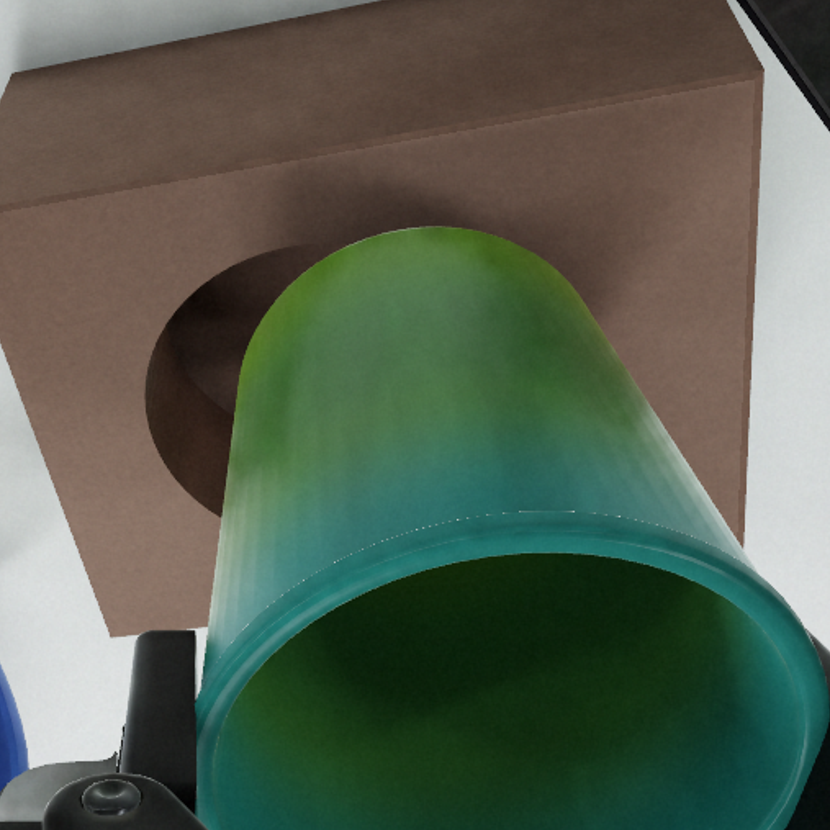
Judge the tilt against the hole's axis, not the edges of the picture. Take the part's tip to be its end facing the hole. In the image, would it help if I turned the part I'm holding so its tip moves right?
Yes

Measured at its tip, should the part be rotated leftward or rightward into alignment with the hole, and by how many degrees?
Rightward, 5°

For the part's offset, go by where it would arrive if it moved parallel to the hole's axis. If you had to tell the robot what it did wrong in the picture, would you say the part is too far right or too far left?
I'd say it's too far right.

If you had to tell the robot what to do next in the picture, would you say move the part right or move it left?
I'd say move it left.

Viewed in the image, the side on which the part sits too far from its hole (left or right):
Right

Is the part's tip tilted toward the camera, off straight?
No.

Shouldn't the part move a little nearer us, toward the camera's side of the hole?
No
